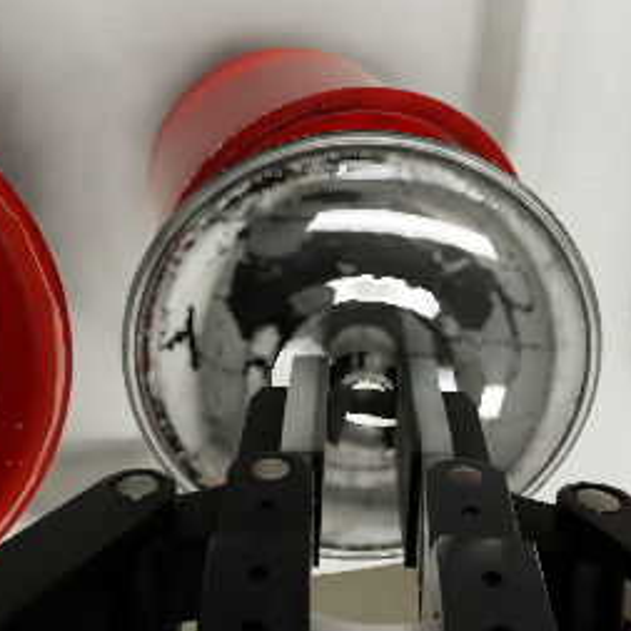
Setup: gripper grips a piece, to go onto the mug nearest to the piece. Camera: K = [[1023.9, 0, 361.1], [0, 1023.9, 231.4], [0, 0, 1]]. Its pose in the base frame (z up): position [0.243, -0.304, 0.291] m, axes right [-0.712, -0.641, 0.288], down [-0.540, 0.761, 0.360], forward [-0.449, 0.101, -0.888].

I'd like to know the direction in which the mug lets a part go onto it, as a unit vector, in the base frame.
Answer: [0.00, 0.00, -1.00]

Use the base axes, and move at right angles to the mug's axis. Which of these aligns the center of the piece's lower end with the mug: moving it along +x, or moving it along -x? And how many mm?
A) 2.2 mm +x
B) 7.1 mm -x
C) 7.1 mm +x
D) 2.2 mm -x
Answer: B

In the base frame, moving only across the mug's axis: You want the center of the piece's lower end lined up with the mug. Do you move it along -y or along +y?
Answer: -y

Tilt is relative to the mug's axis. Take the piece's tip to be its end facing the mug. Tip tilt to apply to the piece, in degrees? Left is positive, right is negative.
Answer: +16°

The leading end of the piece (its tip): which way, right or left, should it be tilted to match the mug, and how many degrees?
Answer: Left, 16°

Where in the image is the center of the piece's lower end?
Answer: (363, 358)

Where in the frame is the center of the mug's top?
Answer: (357, 287)

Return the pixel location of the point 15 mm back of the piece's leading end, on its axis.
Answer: (364, 396)

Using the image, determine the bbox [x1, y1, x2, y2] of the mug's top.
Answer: [160, 95, 535, 451]

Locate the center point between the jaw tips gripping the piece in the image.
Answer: (363, 399)

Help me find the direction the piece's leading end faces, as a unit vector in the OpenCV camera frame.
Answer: [-0.01, -0.35, 0.94]

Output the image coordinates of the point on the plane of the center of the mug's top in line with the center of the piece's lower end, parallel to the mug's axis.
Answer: (320, 289)
